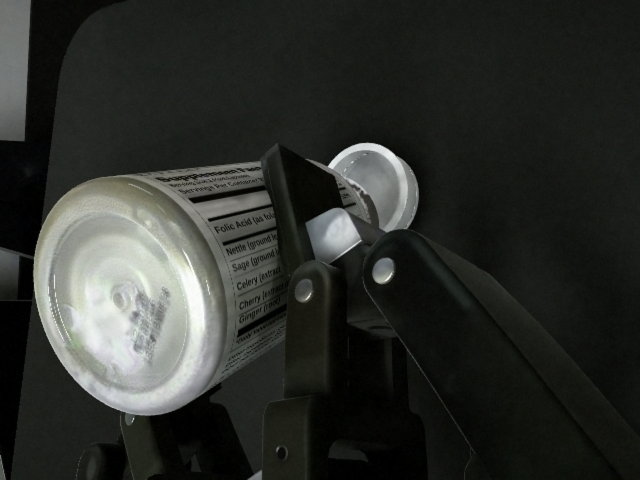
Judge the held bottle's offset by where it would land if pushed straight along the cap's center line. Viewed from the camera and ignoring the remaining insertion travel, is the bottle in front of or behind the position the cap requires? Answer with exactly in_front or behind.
in_front

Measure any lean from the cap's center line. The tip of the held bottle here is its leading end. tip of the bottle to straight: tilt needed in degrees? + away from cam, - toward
-13.2°

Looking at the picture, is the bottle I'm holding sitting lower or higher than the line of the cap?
lower

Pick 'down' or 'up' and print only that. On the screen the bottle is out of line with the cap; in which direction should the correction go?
up

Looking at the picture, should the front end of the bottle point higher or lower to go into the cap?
lower

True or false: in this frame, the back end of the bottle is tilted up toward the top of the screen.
False

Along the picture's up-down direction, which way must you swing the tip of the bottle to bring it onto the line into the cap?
Downward
